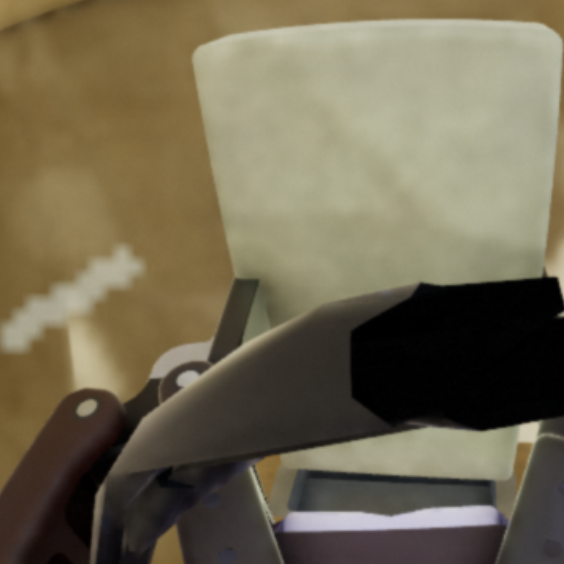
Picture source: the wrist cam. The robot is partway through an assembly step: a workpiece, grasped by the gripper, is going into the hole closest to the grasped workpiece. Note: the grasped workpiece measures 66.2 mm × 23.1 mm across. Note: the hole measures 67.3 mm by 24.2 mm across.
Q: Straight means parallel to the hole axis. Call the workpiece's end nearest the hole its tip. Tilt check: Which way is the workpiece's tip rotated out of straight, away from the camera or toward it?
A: The tip is rotated 2° away from the camera.

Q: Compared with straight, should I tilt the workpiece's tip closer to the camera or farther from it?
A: Closer to the camera.

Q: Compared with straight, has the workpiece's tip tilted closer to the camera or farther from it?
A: Farther from the camera.

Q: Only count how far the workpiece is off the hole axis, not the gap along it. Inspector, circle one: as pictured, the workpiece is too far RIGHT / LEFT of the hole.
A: Right

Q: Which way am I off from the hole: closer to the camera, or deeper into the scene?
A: Closer to the camera.

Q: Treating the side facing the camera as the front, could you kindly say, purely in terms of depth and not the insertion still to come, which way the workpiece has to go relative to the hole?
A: Toward the back

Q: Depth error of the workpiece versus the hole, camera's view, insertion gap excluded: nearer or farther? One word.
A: nearer
